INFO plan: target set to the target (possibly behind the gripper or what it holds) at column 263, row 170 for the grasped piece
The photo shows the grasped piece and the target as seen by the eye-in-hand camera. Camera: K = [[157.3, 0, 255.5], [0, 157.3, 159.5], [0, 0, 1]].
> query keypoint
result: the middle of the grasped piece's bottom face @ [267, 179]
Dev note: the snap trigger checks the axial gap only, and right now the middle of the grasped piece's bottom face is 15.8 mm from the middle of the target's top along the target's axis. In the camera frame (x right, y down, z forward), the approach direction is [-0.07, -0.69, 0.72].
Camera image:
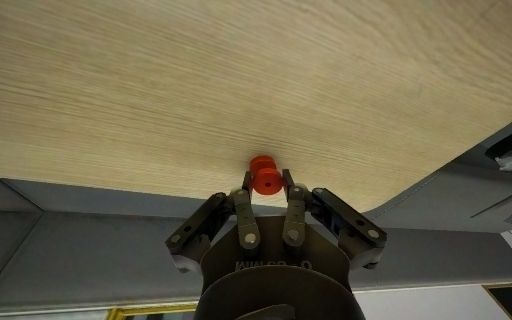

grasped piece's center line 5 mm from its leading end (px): [267, 182]
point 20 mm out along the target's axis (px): [264, 182]
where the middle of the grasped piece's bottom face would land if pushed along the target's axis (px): [265, 170]

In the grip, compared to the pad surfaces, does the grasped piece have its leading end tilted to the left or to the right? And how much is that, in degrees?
Can't tell exactly from this view: somewhere between 15° left and 15° right. I'd look again from closer, or from another side.

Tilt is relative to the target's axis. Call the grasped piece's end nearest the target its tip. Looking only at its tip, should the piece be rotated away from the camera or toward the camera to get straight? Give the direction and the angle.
Toward the camera, 11°

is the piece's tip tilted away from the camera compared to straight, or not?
yes

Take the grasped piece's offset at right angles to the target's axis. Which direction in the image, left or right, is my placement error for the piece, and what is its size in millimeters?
Right, 4 mm

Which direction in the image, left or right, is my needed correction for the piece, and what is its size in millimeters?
Left, 4 mm
